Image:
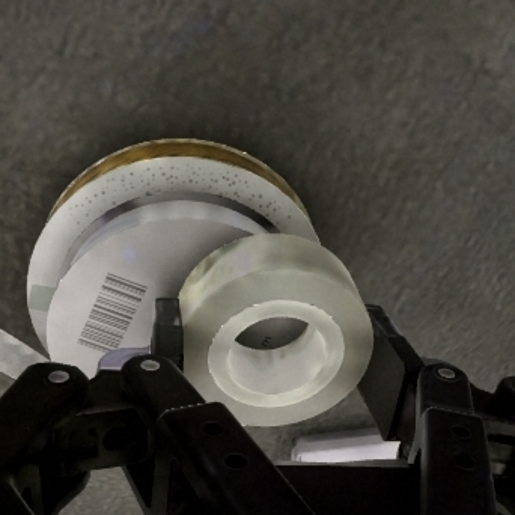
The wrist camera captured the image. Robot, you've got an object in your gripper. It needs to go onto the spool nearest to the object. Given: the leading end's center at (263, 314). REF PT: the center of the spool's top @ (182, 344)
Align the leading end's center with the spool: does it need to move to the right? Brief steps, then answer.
Leading end at (263, 314), spool at (182, 344)
Gap along the axis ≈ 0.9 mm
Pushed straight on, it lands at (263, 312)
Its miss has a component of 84.3 px to the right
Scale that way ≈ 3.39 px/mm
Offset = 84.3 / 3.39 = 24.9 mm
Answer: no

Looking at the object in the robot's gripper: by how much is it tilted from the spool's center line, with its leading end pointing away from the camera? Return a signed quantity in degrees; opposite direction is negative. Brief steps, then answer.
If it were straight, the object would be seen about 36° from end-on
It's seen about 36° from end-on
Its tail end leans 36 - 36 = 0°
Answer: 0

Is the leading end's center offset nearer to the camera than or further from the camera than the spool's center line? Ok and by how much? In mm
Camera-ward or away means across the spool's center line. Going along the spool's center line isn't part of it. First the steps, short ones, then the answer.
Leading end at (263, 314), spool at (182, 344)
Gap along the axis ≈ 0.9 mm
Pushed straight on, it lands at (263, 312)
Its miss has a component of 20.9 px nearer to the camera
Scale that way ≈ 2.73 px/mm
Offset = 20.9 / 2.73 = 7.7 mm
Answer: 7.7 mm nearer

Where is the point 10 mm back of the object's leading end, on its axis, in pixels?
(268, 335)

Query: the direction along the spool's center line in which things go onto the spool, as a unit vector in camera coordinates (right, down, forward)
[0.02, -0.54, 0.84]

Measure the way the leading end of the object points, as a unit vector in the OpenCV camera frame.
[0.03, -0.55, 0.84]

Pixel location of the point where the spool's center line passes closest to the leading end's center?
(182, 346)

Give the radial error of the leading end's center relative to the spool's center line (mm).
26.0

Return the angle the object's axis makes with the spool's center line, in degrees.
1
